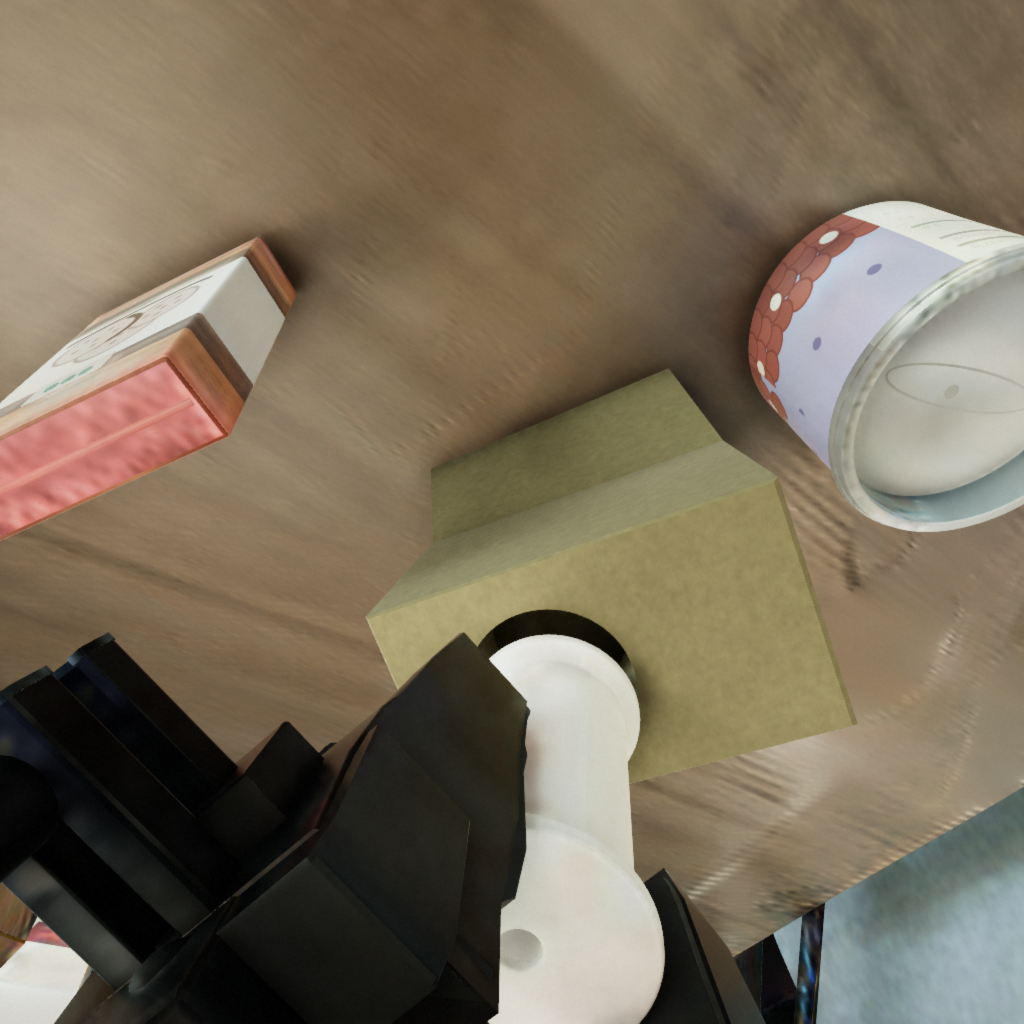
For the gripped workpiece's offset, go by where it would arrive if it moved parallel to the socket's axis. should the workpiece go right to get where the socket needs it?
no

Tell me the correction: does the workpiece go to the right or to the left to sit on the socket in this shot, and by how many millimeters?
To the left, 1.0 millimeters

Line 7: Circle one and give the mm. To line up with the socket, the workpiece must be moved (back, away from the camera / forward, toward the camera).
Forward, toward the camera, 2.8 mm

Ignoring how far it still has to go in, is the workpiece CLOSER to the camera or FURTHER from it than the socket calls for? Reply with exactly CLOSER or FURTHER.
FURTHER

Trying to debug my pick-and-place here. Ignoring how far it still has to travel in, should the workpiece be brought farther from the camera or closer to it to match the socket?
Closer
